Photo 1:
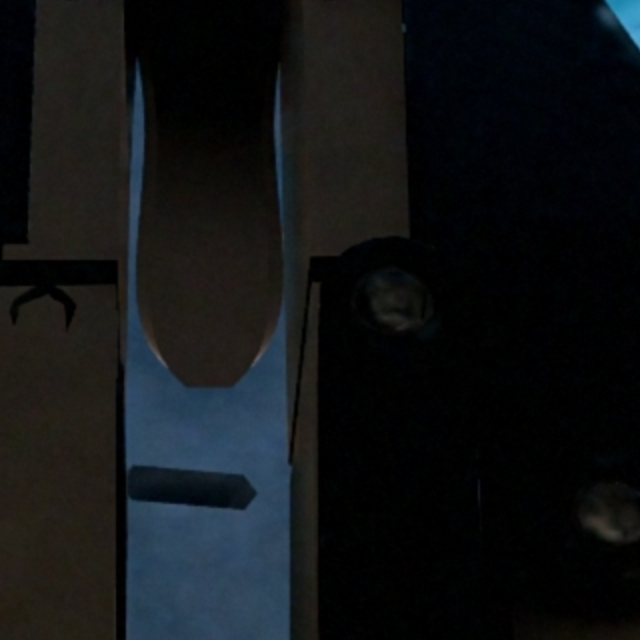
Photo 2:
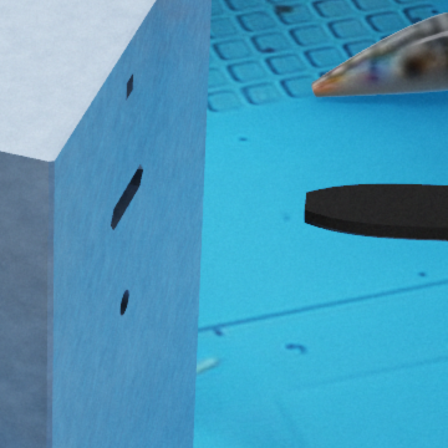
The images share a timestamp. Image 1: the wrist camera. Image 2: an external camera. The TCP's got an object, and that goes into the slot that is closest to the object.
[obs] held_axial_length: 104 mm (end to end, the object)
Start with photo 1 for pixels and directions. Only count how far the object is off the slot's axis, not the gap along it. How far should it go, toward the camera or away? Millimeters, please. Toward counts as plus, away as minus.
-3.3 mm
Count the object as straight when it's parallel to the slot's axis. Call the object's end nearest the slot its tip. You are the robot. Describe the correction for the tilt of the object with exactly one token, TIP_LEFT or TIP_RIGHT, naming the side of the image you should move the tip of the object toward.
TIP_LEFT
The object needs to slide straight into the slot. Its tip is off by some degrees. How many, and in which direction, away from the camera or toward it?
7.5 degrees, away from the camera.
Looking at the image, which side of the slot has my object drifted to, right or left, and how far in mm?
Left, 2.2 mm
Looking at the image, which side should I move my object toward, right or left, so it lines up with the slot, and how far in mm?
Right, 2.2 mm
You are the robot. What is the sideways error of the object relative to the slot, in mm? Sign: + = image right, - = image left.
-2.2 mm
